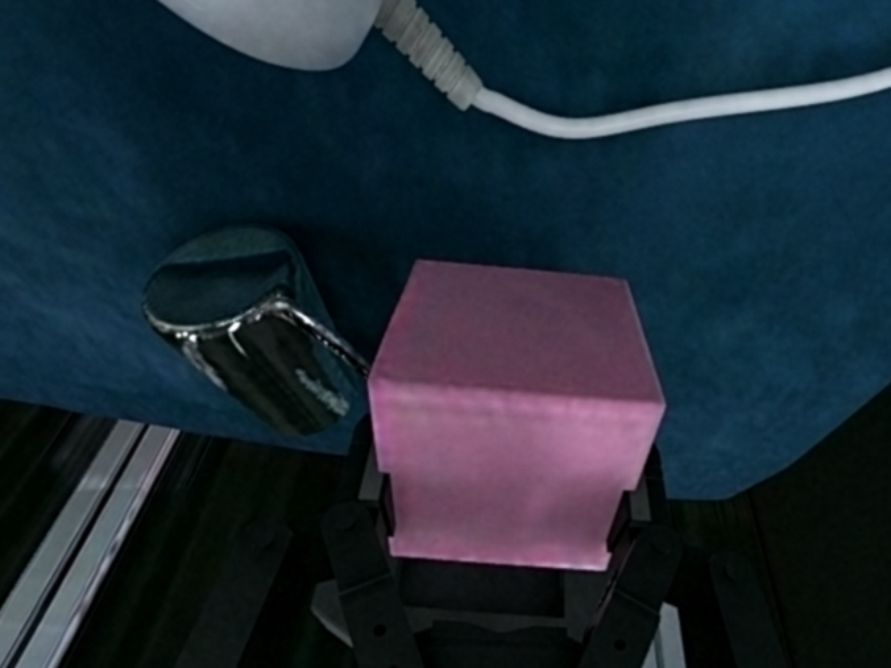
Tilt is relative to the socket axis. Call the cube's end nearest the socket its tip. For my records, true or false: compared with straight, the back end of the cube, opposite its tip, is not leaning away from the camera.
False

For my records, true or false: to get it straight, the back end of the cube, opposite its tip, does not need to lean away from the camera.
True

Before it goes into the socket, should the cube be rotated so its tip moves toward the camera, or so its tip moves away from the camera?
It should be rotated so its tip moves away from the camera.

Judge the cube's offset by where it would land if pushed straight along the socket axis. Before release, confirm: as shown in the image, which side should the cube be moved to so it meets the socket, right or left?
Left
